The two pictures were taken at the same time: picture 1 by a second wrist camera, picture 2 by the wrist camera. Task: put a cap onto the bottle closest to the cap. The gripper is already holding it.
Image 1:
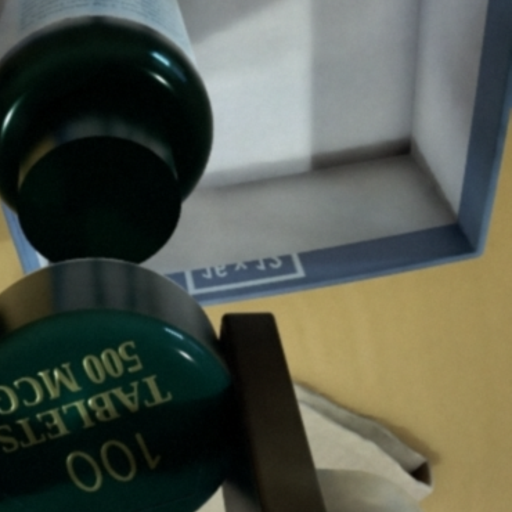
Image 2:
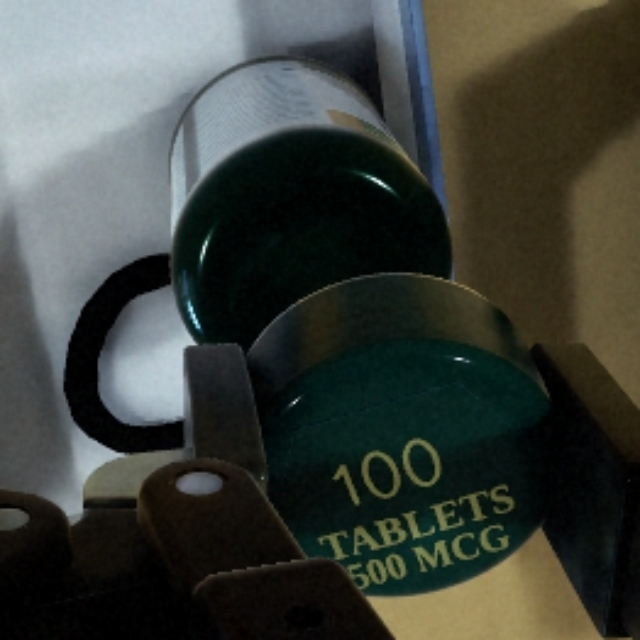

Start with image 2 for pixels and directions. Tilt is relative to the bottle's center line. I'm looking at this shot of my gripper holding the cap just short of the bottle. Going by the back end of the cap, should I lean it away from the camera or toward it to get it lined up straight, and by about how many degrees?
Toward the camera, 11°

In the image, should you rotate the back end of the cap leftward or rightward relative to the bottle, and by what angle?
Rightward, 4°

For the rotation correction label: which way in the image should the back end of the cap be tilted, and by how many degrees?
Right, 4°

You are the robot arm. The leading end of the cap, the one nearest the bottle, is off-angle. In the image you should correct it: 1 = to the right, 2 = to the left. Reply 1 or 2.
2

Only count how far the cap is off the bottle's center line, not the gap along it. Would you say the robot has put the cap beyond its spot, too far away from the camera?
No

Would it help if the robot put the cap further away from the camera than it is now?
Yes

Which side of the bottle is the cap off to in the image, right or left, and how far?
Right, 4 mm

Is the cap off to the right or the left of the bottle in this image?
The right
